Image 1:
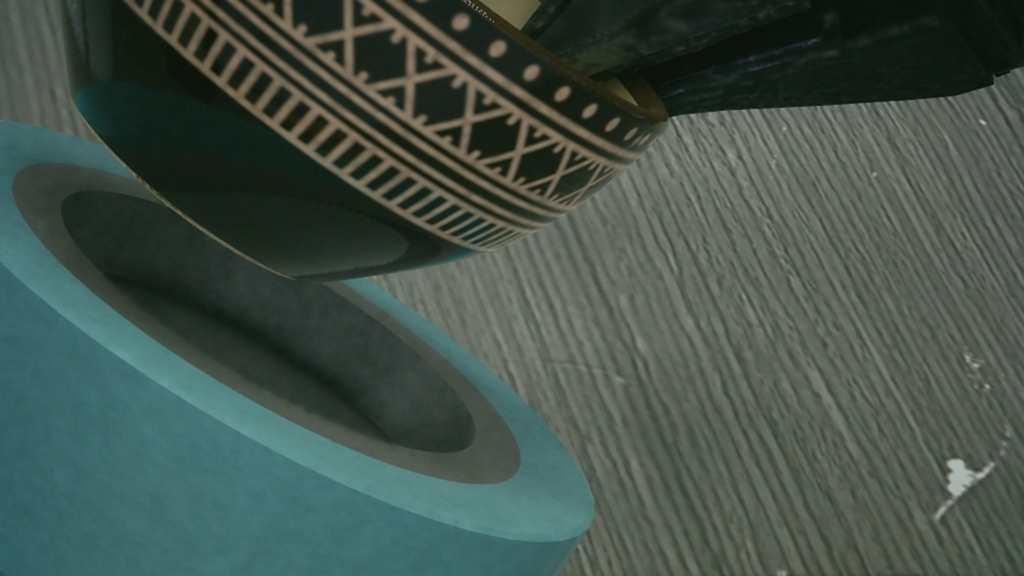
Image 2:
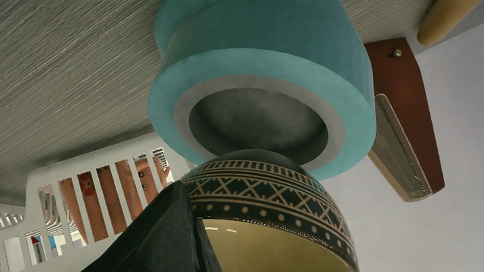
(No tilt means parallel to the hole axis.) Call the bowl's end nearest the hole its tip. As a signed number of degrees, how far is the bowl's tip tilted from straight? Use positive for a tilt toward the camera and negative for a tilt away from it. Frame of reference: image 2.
-8°

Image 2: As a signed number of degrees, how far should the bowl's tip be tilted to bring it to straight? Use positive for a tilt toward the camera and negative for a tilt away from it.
+8°

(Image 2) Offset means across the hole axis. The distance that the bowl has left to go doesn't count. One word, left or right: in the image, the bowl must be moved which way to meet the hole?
left

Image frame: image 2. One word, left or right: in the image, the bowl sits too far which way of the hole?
right

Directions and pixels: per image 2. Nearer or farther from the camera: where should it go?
nearer

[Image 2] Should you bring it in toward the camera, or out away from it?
In toward the camera
